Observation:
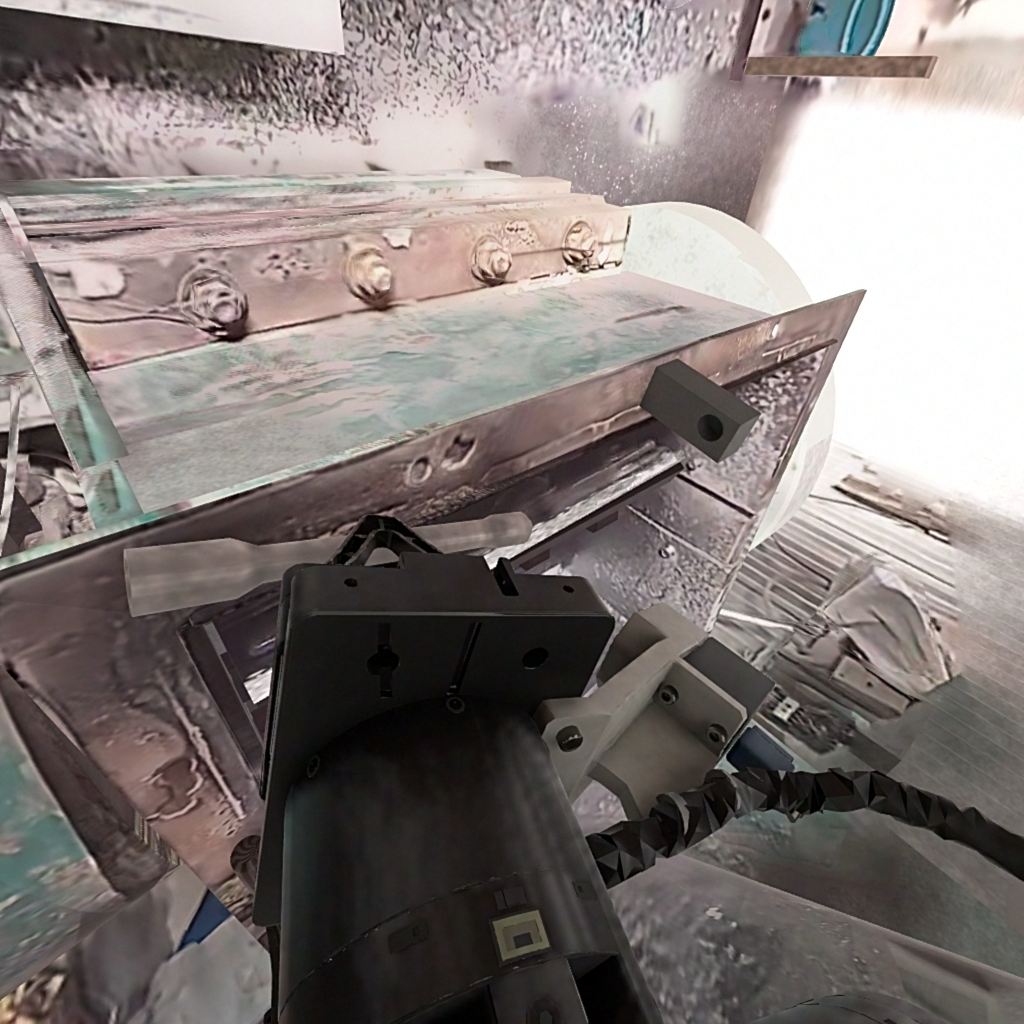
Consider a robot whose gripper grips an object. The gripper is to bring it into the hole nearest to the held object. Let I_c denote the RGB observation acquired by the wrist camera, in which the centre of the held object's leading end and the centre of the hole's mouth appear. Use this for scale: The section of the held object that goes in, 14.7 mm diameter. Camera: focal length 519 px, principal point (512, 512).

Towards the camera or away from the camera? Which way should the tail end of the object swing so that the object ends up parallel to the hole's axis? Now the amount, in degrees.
Away, 10 deg
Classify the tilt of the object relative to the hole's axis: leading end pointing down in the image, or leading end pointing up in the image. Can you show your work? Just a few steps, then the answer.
Leading end at (525, 527)
50 mm back along its center line: (432, 540)
If it were straight, that would be at (434, 575)
The difference has a component of 32.1 px up in the image
At about 2.48 px/mm, that's 32.1 / 2.48 = 12.9 mm
Its tail end leans asin(12.9 / 50) = 15° that way, so its leading end points down in the image
Final answer: Down
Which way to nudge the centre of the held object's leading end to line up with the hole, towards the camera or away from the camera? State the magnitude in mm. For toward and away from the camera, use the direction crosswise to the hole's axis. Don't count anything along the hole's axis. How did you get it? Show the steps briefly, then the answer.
Leading end at (525, 527), hole at (709, 428)
Gap along the axis ≈ 155.9 mm
Pushed straight in, it lands at (710, 427)
Its miss has a component of 0.3 px towards the camera
Scale that way ≈ 1.42 px/mm
Offset = 0.3 / 1.42 = 0.2 mm
Final answer: Away, 0.2 mm
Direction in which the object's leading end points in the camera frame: [0.76, -0.08, 0.65]
